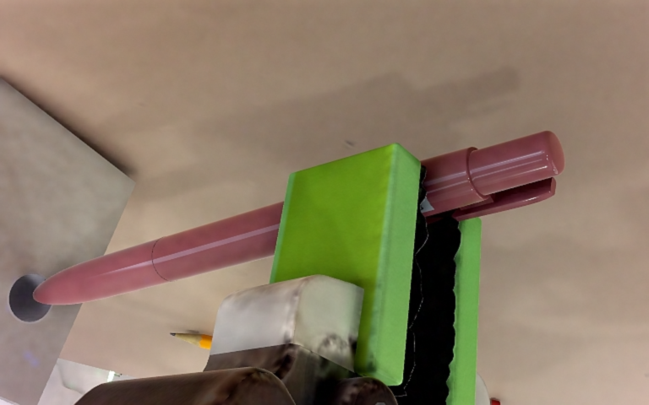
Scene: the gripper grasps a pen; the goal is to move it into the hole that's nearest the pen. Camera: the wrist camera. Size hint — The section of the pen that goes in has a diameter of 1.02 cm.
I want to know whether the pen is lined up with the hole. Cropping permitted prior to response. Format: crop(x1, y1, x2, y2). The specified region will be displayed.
crop(0, 220, 160, 380)
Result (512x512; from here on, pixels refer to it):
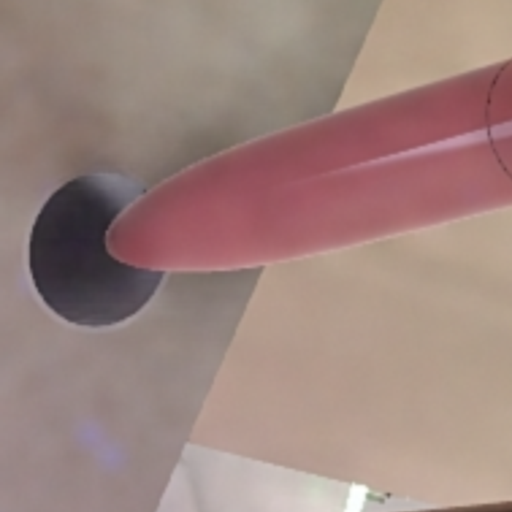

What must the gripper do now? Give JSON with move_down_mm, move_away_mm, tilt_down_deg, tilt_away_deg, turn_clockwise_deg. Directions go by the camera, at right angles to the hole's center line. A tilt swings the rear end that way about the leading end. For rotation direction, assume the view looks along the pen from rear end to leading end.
{"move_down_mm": 0.6, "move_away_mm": -1.4, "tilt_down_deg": 8, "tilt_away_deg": 3, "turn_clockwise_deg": 0}

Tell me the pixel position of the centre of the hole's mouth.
(100, 249)

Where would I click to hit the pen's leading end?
(122, 241)

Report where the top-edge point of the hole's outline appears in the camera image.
(102, 172)

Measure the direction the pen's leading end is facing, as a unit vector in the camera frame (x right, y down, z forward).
[-0.78, 0.23, 0.59]

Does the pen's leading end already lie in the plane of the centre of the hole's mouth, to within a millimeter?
yes

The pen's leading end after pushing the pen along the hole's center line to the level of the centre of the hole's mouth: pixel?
(116, 241)
